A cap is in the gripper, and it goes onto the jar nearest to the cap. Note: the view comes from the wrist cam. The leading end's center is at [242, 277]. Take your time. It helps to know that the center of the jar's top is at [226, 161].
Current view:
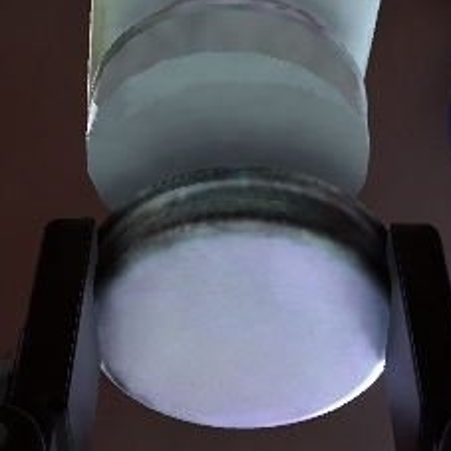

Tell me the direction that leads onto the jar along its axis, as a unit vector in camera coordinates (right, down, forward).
[0.04, -0.65, 0.76]

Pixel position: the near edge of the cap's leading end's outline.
[244, 161]

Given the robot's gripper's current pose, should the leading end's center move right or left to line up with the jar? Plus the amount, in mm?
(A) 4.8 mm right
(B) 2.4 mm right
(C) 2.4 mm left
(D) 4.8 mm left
C

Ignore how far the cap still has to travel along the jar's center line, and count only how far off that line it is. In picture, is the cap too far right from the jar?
Yes

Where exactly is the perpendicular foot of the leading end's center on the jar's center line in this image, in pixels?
[226, 185]

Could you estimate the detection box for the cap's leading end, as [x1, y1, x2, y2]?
[85, 163, 399, 375]

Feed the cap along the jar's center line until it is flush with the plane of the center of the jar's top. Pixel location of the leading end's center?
[242, 253]

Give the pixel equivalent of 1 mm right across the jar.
7.3

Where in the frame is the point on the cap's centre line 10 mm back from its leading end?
[241, 331]

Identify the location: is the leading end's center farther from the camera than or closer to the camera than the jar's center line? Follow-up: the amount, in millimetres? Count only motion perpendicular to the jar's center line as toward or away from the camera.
18.3 mm farther

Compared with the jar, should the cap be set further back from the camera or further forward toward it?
Further forward

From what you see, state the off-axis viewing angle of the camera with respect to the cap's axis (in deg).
47.4

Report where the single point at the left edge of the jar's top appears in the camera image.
[84, 158]

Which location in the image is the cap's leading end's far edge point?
[239, 377]

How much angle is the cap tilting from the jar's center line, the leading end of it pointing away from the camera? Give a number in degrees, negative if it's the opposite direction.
0.8

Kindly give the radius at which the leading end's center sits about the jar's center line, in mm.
18.4
